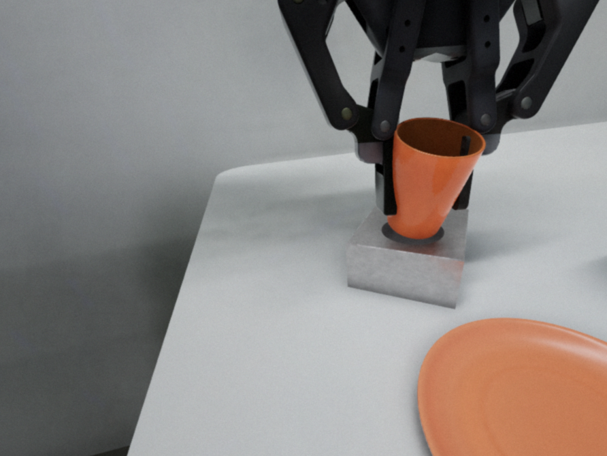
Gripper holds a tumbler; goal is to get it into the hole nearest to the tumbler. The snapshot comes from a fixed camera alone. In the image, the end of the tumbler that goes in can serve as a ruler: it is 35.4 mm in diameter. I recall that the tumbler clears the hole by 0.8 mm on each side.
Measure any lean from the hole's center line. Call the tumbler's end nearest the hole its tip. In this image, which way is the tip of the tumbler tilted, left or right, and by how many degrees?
Left, 10 degrees
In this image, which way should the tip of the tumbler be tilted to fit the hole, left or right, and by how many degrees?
Right, 10 degrees
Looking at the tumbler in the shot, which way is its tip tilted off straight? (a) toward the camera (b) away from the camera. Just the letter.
b
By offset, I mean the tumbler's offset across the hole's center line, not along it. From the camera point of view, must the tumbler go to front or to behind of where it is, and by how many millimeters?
To behind, 3 mm
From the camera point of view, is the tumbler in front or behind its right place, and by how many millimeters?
In front, 3 mm
